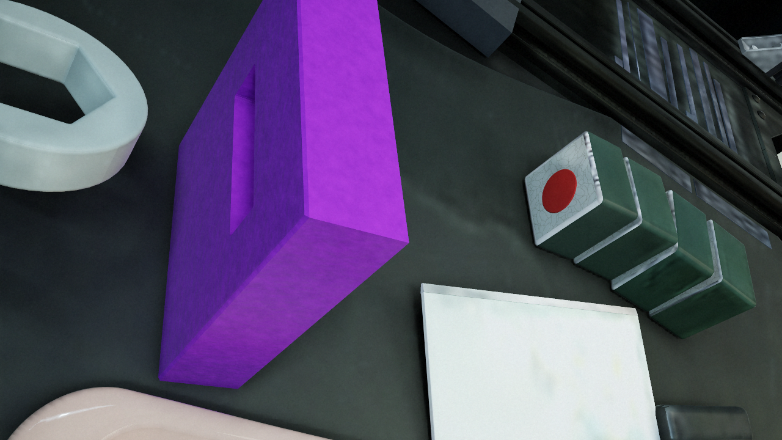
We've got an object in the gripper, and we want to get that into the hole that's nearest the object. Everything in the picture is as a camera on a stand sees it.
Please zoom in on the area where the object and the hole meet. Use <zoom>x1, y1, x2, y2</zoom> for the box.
<zoom>0, 20, 400, 420</zoom>
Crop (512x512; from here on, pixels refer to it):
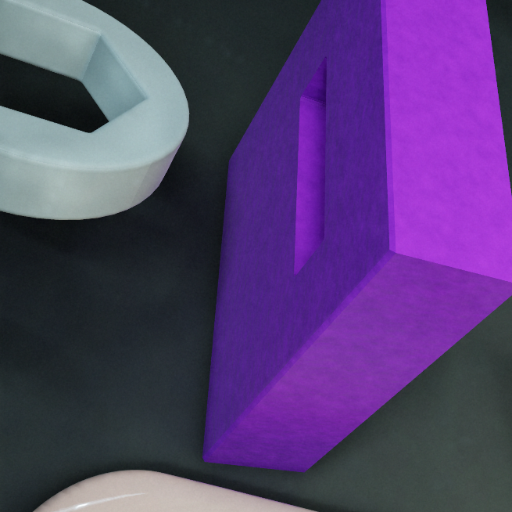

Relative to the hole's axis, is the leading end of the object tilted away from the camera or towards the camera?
away

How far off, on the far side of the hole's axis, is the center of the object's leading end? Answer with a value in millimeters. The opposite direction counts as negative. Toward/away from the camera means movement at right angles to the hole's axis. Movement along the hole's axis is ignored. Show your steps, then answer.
Leading end at (178,138), hole at (311,161)
Gap along the axis ≈ 23.7 mm
Pushed straight in, it lands at (332,183)
Its miss has a component of 26.5 px towards the camera
Scale that way ≈ 1.88 px/mm
Offset = 26.5 / 1.88 = 14.1 mm
Answer: -14.1

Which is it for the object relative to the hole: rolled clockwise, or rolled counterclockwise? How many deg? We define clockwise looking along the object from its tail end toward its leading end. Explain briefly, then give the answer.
Across its leading end, its midline runs from (165,162) to (190,113)
Matched to the hole, that would run from (166,157) to (190,119)
So it's rolled about 14° counterclockwise
Answer: counterclockwise, 14°

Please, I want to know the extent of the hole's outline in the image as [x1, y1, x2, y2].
[293, 54, 326, 278]

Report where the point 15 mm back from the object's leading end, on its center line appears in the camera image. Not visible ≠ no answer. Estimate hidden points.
(66,101)

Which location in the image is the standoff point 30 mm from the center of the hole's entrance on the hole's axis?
(126,106)

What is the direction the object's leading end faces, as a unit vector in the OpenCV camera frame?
[0.80, 0.26, 0.55]

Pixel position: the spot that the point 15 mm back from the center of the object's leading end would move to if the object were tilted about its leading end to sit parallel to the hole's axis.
(64,106)
